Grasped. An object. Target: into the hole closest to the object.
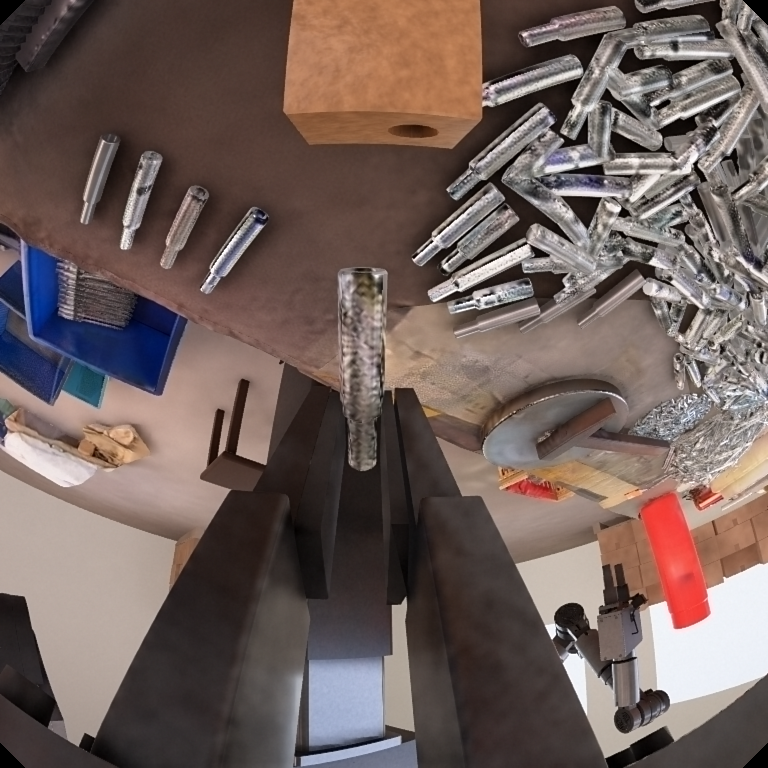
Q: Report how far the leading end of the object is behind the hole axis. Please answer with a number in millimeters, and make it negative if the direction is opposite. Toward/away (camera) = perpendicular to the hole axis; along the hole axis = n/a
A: -6.6

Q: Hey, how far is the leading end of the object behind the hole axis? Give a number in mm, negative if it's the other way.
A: -6.6

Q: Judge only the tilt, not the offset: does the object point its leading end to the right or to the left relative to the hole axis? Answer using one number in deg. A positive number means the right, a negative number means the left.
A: 0

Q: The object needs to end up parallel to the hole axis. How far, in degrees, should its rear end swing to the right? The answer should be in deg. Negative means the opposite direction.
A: 0
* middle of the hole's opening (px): (413, 131)
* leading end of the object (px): (362, 269)
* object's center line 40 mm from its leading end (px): (362, 456)
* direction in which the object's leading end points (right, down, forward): [0.02, -0.91, -0.42]
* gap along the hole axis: 27.6 mm
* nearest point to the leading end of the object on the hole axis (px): (408, 267)
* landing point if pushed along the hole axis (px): (366, 120)
